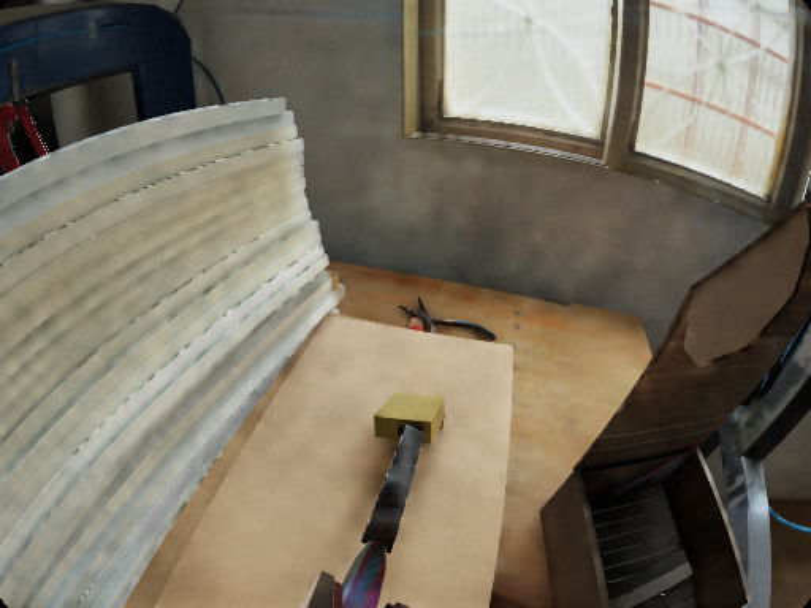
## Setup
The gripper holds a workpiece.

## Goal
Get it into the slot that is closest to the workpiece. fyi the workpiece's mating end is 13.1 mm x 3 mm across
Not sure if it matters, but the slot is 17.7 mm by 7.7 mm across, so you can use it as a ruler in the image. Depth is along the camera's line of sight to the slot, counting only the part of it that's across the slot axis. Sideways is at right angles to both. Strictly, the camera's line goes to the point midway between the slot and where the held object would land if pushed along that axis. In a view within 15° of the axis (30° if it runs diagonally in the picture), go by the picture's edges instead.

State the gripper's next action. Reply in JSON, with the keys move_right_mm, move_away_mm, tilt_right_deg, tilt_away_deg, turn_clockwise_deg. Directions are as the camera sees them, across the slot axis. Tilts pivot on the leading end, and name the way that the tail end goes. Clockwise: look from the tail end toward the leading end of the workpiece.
{"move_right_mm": -1.5, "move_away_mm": 3.9, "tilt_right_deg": -7, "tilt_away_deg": 2, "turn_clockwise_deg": -25}
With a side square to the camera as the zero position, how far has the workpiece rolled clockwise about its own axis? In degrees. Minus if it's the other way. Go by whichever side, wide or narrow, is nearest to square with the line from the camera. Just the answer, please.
9.0
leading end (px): [414, 429]
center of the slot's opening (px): [410, 432]
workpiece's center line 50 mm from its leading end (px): [400, 475]
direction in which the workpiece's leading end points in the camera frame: [0.17, -0.14, 0.98]
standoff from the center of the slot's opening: 1 mm
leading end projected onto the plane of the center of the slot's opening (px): [415, 429]
